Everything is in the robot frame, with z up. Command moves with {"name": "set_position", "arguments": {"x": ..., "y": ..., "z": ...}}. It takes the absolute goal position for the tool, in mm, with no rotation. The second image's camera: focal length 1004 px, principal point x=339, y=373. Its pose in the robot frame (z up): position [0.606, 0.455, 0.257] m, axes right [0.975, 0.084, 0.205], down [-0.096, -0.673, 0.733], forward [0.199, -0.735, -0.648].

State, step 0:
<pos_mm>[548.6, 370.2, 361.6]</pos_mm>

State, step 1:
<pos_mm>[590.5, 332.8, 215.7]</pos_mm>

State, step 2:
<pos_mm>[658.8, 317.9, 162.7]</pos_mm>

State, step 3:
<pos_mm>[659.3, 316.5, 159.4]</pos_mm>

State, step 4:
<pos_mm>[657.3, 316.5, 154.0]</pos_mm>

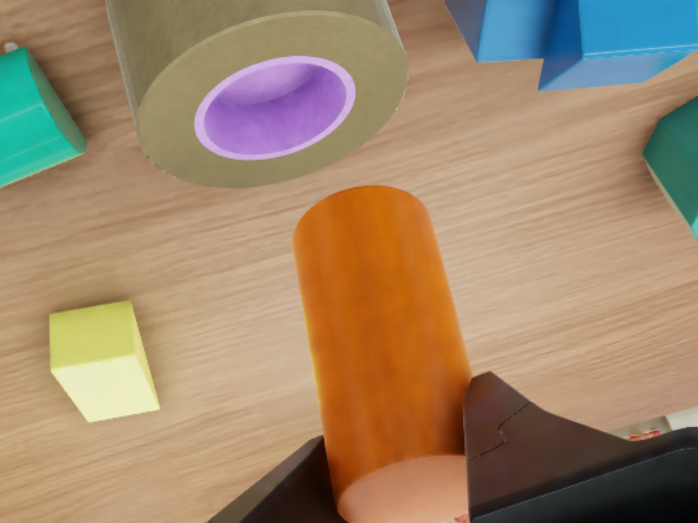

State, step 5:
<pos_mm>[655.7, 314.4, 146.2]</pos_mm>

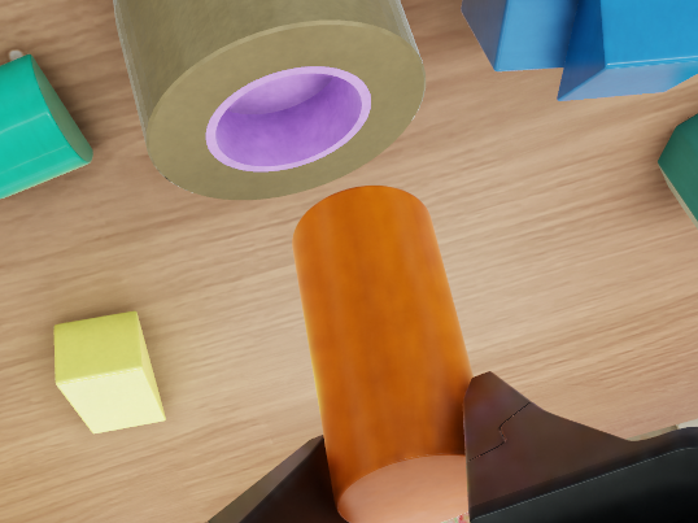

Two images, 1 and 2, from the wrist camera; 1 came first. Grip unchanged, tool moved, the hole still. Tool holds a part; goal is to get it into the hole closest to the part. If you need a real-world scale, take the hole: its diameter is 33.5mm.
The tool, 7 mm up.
{"name": "set_position", "arguments": {"x": 655.7, "y": 314.4, "z": 153.2}}
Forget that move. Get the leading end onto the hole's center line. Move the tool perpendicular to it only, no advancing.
{"name": "set_position", "arguments": {"x": 650.3, "y": 306.6, "z": 143.9}}
